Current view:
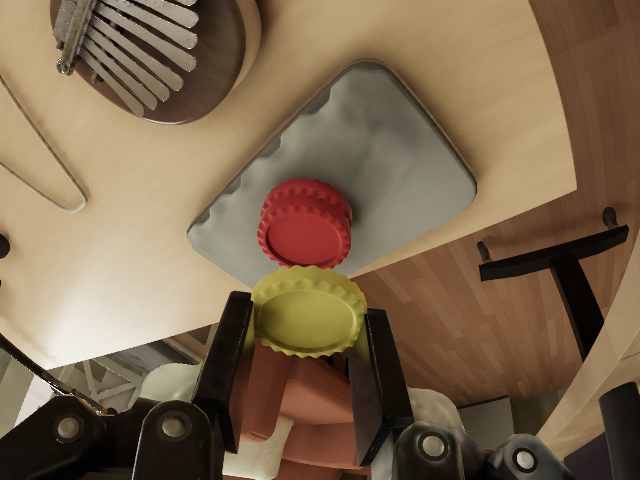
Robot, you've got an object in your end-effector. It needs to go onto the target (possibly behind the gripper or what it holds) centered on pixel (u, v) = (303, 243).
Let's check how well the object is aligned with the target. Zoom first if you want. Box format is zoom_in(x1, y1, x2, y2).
zoom_in(190, 150, 450, 410)
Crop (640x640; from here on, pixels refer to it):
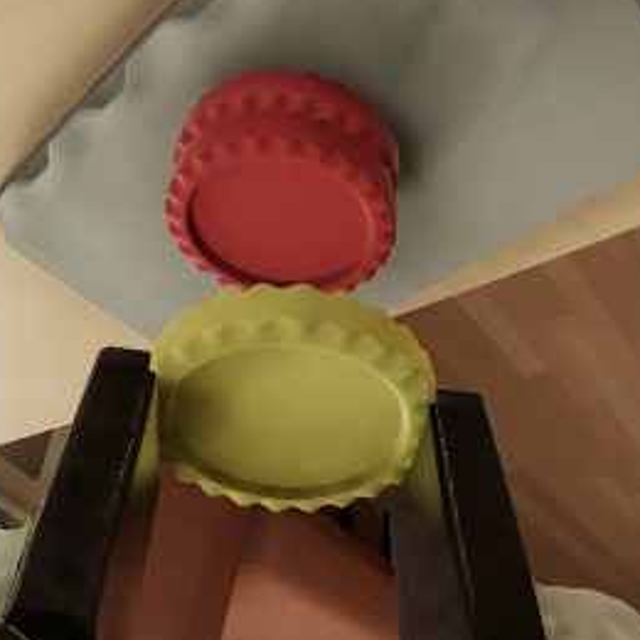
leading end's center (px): (289, 389)
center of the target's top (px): (278, 230)
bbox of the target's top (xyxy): [164, 138, 395, 304]
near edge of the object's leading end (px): (308, 282)
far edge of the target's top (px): (267, 302)
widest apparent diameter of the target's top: 233 px
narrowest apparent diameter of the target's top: 161 px
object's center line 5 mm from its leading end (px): (287, 424)
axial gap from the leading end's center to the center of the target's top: 27.5 mm
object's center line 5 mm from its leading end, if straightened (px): (283, 428)
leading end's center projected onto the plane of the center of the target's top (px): (315, 214)
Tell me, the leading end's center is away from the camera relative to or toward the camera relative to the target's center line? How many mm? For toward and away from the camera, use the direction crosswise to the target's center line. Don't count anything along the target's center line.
4.2 mm toward
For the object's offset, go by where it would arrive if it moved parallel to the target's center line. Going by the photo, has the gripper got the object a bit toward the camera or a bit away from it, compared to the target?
A bit toward the camera, 4.2 mm.
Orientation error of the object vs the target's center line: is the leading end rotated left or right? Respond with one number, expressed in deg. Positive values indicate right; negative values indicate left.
-3.5
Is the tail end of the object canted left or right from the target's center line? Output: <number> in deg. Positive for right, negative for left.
+3.5
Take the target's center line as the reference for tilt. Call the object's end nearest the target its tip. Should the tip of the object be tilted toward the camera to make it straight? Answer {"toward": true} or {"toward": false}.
{"toward": true}
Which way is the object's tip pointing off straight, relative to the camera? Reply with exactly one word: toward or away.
away
